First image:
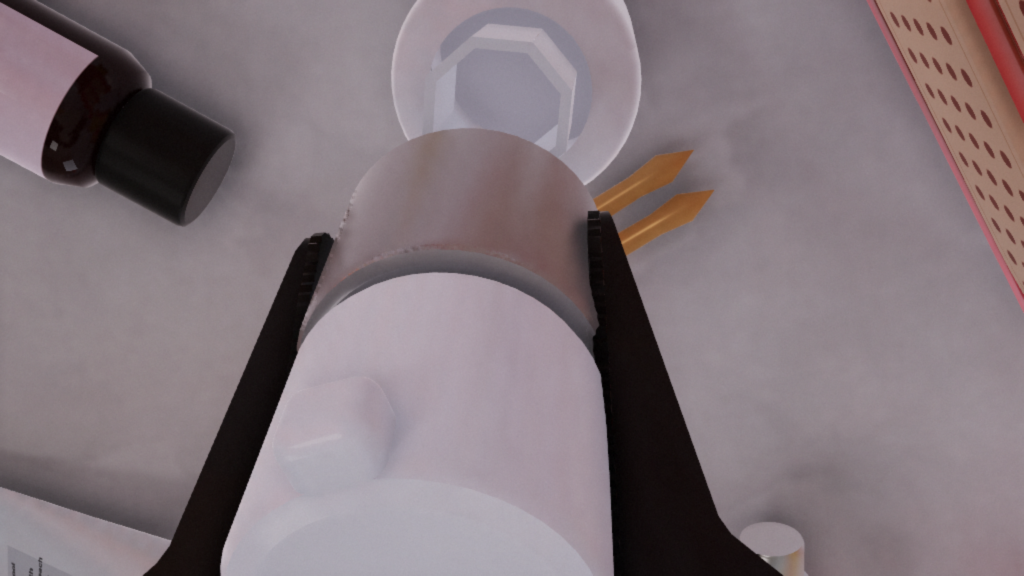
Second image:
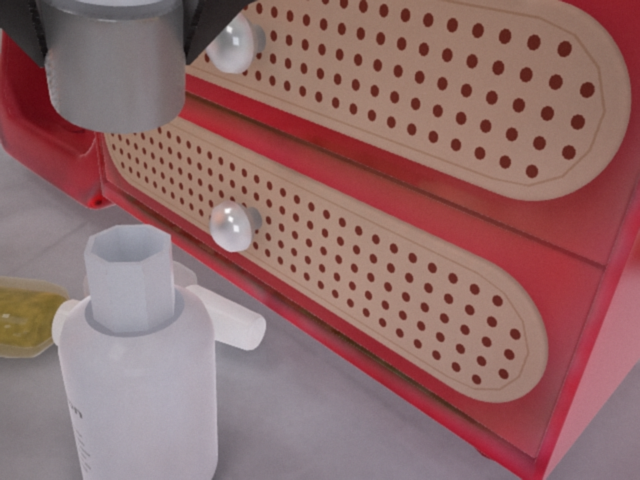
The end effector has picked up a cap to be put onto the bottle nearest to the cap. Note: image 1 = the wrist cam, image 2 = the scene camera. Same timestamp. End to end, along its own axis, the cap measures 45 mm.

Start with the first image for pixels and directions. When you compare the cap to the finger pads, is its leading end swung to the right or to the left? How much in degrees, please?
0°
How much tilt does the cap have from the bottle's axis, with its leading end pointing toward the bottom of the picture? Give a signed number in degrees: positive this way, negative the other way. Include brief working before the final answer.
Leading end at (474, 242)
30 mm back along its center line: (440, 454)
If it were straight, that would be at (419, 369)
The difference has a component of 89.9 px toward the bottom of the picture
At about 12.85 px/mm, that's 89.9 / 12.85 = 7.0 mm
Its back end leans asin(7.0 / 30) = 13° that way, so its leading end points toward the top of the picture
So: -13
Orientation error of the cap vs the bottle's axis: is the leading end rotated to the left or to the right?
Left
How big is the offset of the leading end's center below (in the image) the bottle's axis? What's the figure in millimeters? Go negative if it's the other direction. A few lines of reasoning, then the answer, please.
Leading end at (474, 242), bottle at (496, 114)
Gap along the axis ≈ 36.2 mm
Pushed straight on, it lands at (509, 161)
Its miss has a component of 47.5 px toward the bottom of the picture
Scale that way ≈ 7.67 px/mm
Offset = 47.5 / 7.67 = 6.2 mm
So: 6.2
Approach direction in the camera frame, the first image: [0.09, -0.33, 0.94]
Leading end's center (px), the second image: (120, 100)
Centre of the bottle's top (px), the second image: (128, 243)
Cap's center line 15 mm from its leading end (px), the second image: (114, 27)
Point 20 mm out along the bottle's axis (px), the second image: (120, 165)
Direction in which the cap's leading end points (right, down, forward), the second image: [-0.16, 0.73, 0.67]
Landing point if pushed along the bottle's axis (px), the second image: (136, 257)
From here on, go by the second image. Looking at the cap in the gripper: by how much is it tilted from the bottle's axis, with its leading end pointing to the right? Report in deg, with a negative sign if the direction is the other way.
-1
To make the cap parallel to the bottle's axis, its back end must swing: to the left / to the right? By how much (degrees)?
Left, 1°
